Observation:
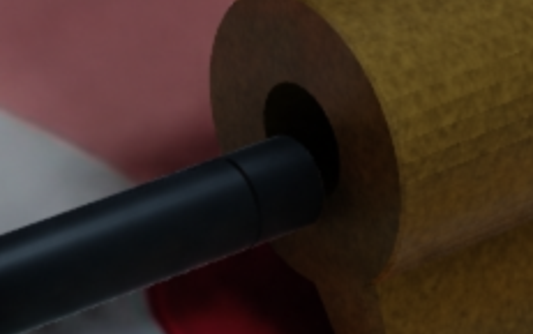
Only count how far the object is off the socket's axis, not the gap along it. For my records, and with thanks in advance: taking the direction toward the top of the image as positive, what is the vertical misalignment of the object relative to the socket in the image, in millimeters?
-4.1 mm
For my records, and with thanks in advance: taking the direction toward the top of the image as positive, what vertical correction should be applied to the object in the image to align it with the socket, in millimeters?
+4.1 mm
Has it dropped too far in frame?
Yes
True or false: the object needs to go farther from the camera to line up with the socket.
False
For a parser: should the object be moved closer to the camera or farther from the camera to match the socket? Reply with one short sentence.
It should be moved closer to the camera.
